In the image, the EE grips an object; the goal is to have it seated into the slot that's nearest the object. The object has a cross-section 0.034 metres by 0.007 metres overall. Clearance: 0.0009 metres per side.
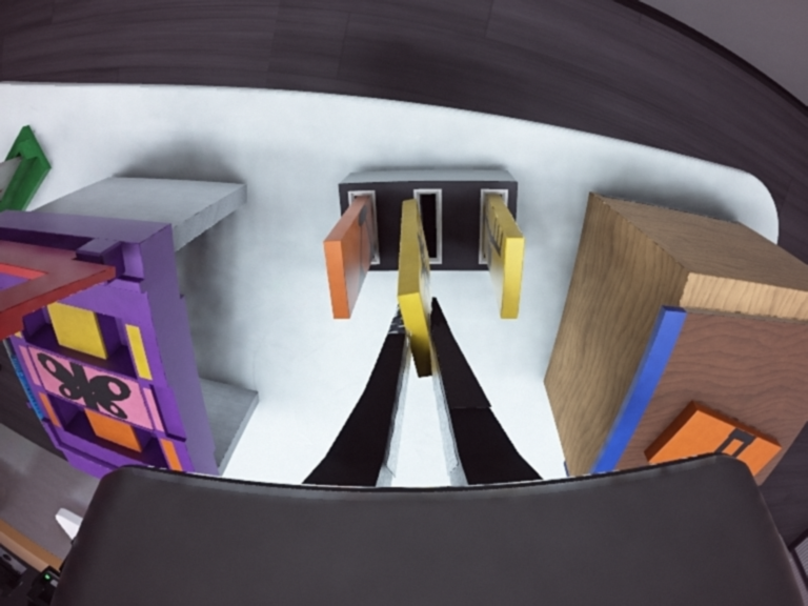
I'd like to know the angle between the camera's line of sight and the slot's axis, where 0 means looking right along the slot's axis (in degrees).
18 deg
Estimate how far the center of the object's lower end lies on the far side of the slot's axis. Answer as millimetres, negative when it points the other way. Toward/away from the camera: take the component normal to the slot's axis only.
0.8
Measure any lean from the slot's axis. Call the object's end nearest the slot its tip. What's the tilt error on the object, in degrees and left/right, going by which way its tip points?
4° left
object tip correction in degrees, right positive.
4
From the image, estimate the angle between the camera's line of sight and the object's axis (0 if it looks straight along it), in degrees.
22 deg
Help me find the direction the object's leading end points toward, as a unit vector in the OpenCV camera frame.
[0.02, -0.53, 0.85]
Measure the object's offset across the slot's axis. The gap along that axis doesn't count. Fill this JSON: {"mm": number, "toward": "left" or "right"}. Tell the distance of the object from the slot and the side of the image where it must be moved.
{"mm": 6.1, "toward": "right"}
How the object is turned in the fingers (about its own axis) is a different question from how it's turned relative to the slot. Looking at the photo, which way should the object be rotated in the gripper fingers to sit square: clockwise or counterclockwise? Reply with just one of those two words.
clockwise
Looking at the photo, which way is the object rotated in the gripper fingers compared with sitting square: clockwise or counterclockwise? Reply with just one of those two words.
counterclockwise
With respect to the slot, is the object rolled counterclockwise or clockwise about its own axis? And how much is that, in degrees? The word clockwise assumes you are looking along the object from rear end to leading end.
Counterclockwise, 9 deg
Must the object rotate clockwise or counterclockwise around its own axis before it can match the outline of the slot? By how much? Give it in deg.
Clockwise, 9 deg
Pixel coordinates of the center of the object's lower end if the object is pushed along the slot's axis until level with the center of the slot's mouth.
(416, 227)
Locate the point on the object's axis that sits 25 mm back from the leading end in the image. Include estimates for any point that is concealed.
(416, 250)
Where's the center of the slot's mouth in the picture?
(428, 227)
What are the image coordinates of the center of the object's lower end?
(416, 230)
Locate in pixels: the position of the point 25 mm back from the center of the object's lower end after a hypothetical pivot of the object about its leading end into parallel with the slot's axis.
(413, 247)
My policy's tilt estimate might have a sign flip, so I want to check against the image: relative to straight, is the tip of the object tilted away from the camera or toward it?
The tip is tilted toward the camera.
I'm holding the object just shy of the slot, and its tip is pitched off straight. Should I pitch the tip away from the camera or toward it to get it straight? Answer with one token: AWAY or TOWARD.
AWAY
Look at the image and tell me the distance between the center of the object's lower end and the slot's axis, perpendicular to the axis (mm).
6.1 mm
